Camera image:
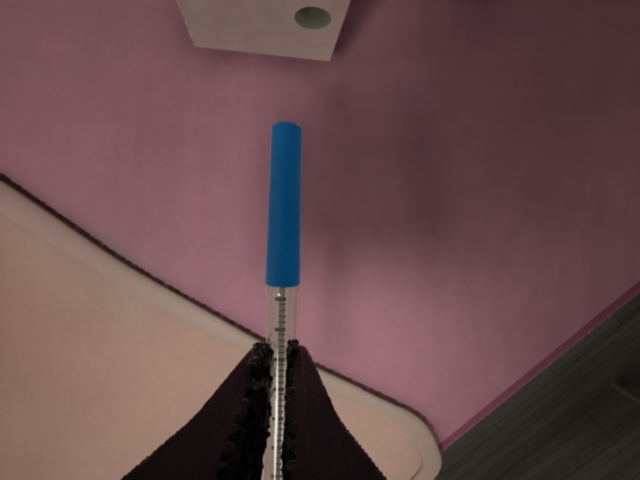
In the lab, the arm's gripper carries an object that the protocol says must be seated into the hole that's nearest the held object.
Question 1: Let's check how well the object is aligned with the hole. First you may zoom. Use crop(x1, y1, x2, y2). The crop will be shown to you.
crop(150, 0, 470, 320)
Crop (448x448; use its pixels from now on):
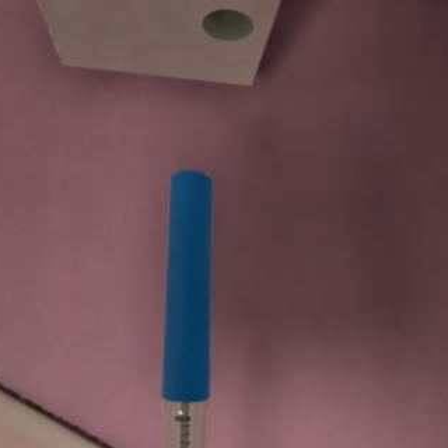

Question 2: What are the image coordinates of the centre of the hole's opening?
(227,26)

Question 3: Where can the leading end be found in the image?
(191,174)

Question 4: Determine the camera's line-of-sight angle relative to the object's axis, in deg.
76.5

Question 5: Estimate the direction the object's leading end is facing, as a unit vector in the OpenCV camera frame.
[0.03, -1.00, -0.07]

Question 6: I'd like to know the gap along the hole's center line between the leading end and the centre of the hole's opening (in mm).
27.6

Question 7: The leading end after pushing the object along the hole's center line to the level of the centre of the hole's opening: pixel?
(197,21)

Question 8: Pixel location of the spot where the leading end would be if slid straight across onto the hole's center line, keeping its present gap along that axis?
(222,177)

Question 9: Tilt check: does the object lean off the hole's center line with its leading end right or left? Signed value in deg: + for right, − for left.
-0.5

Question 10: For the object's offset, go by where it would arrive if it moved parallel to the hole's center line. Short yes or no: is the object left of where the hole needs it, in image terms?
Yes

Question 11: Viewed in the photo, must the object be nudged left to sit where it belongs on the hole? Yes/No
No

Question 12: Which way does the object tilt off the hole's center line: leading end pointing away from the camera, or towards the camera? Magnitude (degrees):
3.7 degrees towards

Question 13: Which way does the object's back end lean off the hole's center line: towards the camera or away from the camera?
away

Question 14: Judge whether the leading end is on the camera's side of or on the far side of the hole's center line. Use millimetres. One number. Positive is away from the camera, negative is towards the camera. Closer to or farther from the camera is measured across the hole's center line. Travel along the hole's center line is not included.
-0.4

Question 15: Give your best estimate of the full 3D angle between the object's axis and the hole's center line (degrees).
3.8
